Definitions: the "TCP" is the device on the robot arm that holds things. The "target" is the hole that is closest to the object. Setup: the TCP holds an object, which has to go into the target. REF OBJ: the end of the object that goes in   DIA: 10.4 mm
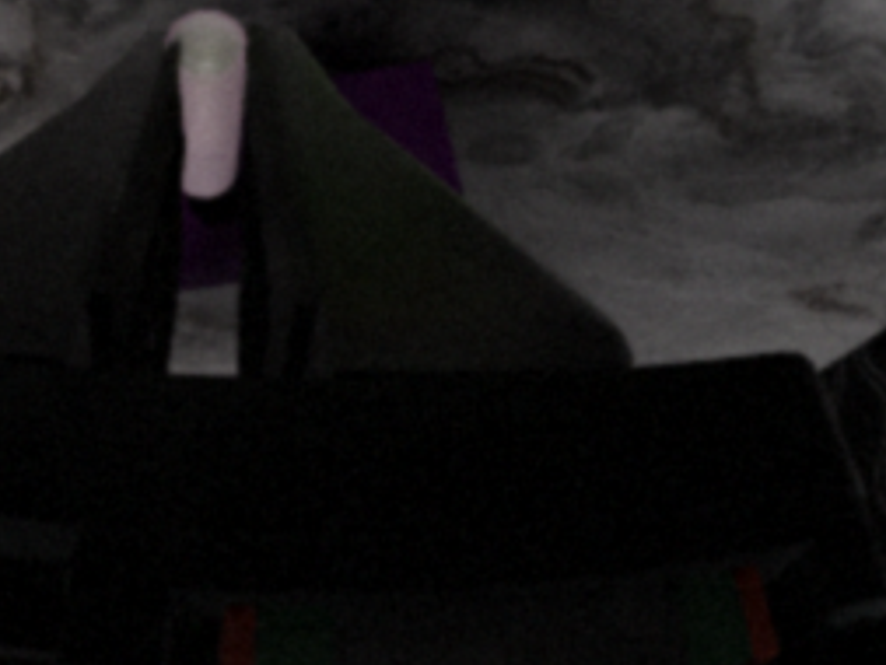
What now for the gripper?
Swing the object's tail end 7.3° down in the image, pivoting on its leading end. Move the object 2 mm right and 2 mm down in the image. Then guide it straight in.
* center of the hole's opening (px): [218, 193]
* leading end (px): [204, 167]
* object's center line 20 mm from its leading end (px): [205, 115]
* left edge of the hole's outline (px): [185, 194]
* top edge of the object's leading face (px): [203, 138]
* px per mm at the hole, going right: 6.0
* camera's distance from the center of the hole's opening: 16.4 cm
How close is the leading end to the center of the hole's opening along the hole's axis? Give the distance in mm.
Can't tell exactly from nearly end-on: roughly 0 to 14 mm. A side view would help.
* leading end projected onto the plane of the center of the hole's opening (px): [203, 180]
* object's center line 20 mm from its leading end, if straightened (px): [206, 132]
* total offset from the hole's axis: 3 mm
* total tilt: 7.3°
